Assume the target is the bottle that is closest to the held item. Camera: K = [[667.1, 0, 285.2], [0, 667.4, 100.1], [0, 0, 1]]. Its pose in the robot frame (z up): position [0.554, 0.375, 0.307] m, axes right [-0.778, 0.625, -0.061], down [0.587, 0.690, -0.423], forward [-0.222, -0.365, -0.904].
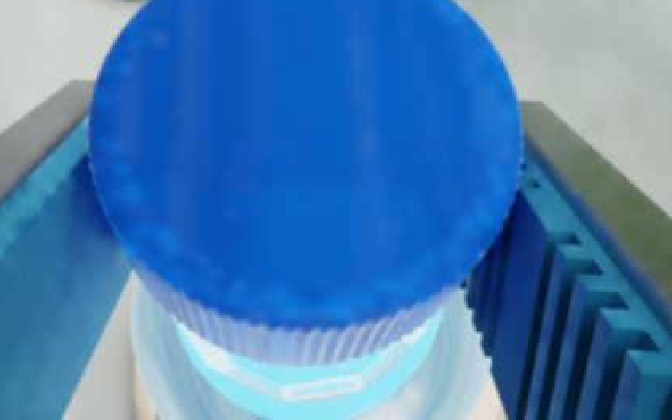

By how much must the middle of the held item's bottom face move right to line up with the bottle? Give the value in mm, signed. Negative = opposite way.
-0.9
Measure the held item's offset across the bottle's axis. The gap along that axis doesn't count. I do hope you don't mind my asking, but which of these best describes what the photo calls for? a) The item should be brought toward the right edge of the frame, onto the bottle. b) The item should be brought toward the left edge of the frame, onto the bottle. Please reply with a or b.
b
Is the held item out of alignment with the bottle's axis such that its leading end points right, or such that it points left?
left
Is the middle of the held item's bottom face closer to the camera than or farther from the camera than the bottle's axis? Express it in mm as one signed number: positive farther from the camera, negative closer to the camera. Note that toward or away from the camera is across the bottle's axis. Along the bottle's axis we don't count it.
4.9
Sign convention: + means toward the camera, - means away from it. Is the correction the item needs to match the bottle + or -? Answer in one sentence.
The correction is +.
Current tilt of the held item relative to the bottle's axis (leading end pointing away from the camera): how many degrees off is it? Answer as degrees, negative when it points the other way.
-5
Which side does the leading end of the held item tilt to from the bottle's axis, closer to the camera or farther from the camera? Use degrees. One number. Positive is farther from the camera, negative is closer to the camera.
-5
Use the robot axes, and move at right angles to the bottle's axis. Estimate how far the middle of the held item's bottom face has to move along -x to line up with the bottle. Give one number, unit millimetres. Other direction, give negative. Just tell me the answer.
-3.3
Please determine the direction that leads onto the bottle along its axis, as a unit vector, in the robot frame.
[0.00, 0.00, -1.00]
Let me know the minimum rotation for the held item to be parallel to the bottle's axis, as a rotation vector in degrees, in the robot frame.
[-2, 7, 0]
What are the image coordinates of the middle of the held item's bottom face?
(298, 187)
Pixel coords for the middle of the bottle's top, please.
(299, 239)
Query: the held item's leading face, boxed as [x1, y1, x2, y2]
[126, 47, 470, 367]
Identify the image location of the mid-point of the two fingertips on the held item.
(300, 177)
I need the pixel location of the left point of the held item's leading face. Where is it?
(125, 208)
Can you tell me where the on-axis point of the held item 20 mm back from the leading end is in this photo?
(306, 101)
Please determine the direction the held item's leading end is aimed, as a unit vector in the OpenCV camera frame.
[-0.02, 0.51, 0.86]
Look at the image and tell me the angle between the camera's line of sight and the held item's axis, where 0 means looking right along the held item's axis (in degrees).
23°
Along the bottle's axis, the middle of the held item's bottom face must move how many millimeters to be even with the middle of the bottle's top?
Unclear from nearly end-on: roughly 0 to 9 mm. A look from the side would settle it.
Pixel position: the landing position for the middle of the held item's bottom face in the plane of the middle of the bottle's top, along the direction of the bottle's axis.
(300, 200)
